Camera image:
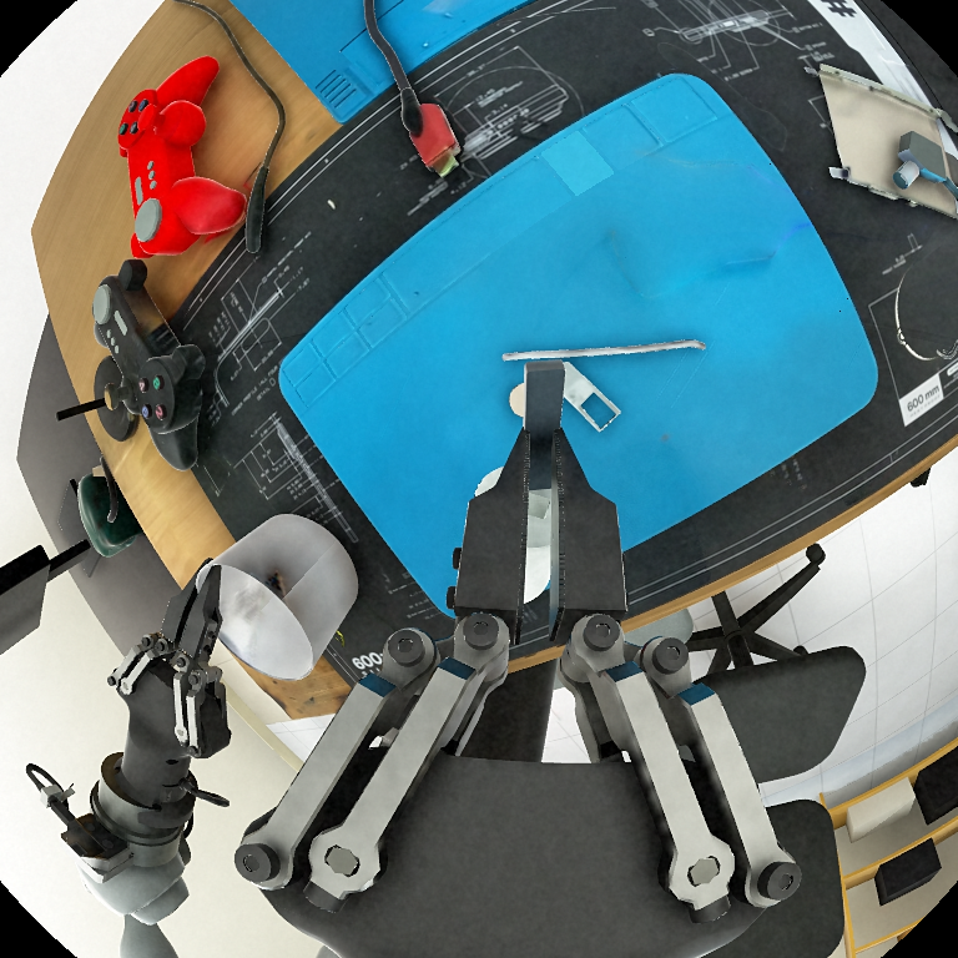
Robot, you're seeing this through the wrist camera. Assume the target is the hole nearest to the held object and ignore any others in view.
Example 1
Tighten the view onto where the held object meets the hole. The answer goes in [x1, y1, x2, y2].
[450, 400, 630, 580]
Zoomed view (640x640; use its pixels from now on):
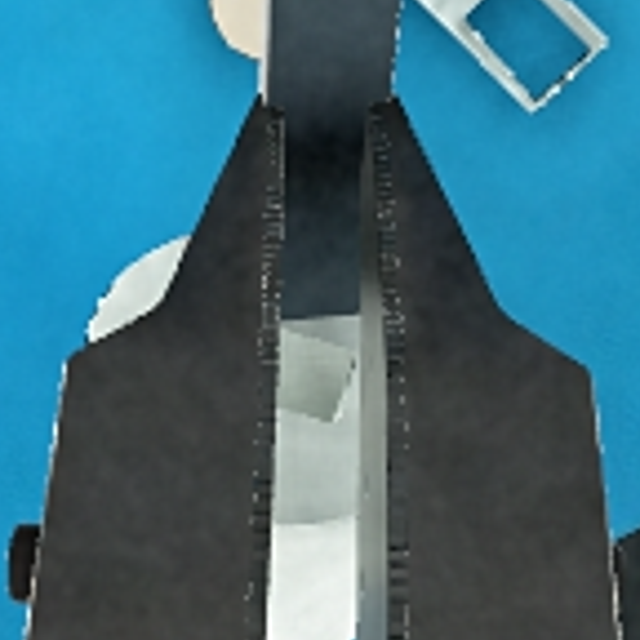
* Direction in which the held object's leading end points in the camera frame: [0.06, 0.61, 0.79]
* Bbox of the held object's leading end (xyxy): [251, 280, 368, 325]

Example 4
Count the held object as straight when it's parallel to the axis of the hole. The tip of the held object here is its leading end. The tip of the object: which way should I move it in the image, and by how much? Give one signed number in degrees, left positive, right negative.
7°

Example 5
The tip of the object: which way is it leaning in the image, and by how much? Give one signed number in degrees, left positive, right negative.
-7°
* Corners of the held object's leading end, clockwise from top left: [251, 288], [361, 280], [368, 317], [256, 325]
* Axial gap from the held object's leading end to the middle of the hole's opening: 6.0 mm

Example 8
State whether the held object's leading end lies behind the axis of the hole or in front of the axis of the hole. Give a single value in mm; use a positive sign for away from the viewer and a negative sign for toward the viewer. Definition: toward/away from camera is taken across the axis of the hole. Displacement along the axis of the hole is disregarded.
3.6

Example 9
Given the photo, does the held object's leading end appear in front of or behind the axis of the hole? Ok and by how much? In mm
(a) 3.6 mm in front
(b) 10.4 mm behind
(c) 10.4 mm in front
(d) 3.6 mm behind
d

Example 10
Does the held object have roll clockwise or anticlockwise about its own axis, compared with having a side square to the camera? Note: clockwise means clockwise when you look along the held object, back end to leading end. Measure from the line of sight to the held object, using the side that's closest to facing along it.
Anticlockwise
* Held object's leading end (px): [309, 302]

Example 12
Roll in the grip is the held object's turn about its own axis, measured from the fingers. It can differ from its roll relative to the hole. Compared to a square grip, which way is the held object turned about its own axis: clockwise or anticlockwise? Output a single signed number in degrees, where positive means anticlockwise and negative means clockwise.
8
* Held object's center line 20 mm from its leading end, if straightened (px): [349, 154]

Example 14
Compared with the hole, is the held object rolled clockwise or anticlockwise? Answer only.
Anticlockwise

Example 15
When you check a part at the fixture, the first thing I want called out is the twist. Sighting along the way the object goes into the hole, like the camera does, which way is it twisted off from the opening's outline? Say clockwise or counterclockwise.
counterclockwise
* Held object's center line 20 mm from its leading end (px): [319, 157]
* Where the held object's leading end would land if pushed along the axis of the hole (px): [299, 341]

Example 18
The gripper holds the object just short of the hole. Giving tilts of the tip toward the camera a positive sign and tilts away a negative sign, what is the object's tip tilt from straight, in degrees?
-3°
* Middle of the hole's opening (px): [271, 365]
